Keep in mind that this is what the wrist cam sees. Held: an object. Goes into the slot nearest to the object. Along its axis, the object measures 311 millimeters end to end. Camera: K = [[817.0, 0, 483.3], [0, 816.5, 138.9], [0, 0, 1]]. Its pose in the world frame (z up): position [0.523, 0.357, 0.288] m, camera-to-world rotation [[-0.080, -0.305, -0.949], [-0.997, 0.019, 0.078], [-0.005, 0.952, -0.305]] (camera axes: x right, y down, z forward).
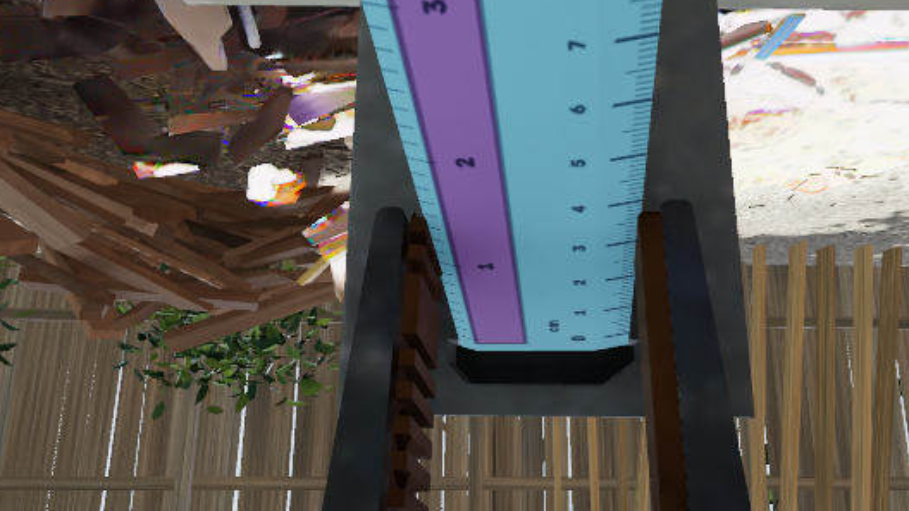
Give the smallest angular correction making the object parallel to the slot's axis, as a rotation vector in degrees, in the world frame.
[0, -20, -1]
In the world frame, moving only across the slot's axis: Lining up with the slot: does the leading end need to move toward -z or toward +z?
+z
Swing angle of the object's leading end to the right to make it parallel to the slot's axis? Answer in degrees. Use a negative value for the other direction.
-1
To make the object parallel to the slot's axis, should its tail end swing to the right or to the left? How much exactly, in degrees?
1 deg right
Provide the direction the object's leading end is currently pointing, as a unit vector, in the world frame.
[-0.94, -0.02, 0.34]
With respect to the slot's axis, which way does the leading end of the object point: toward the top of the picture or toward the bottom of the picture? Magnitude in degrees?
20 deg down
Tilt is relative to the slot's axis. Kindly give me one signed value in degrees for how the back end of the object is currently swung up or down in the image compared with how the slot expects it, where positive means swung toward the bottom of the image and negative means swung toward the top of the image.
-20°
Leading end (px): [543, 345]
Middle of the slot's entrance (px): [543, 361]
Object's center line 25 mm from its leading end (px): [537, 276]
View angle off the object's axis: 24 deg
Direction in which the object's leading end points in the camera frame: [0.10, 0.61, 0.78]
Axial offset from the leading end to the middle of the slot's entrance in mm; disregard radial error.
Can't tell exactly from nearly end-on: about 2 to 18 mm. A side view would settle it.
